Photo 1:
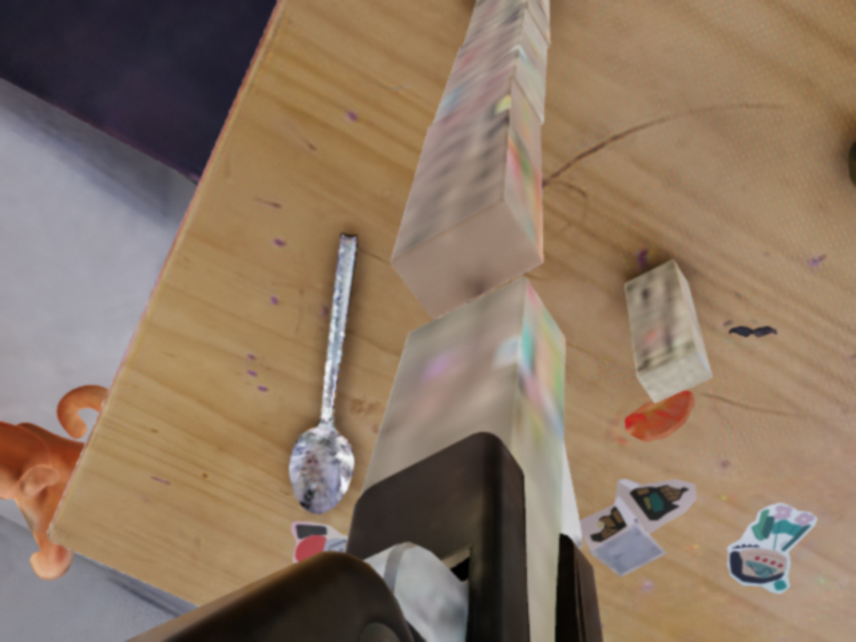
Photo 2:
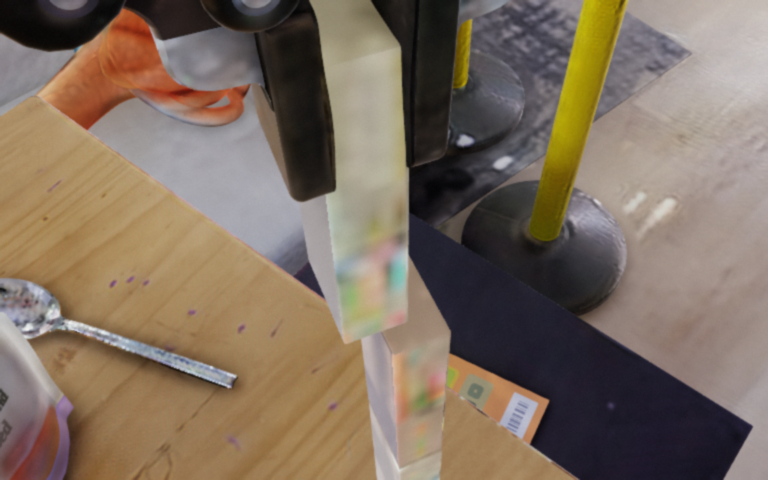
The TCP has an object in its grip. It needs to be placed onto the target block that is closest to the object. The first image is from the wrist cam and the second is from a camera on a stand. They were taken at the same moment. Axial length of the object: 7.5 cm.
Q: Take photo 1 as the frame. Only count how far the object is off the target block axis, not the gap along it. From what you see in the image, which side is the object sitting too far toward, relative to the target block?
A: The right
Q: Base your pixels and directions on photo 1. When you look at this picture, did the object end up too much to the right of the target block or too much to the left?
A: right
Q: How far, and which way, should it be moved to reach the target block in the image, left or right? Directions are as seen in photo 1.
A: 5 mm left
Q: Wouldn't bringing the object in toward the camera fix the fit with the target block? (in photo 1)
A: Yes
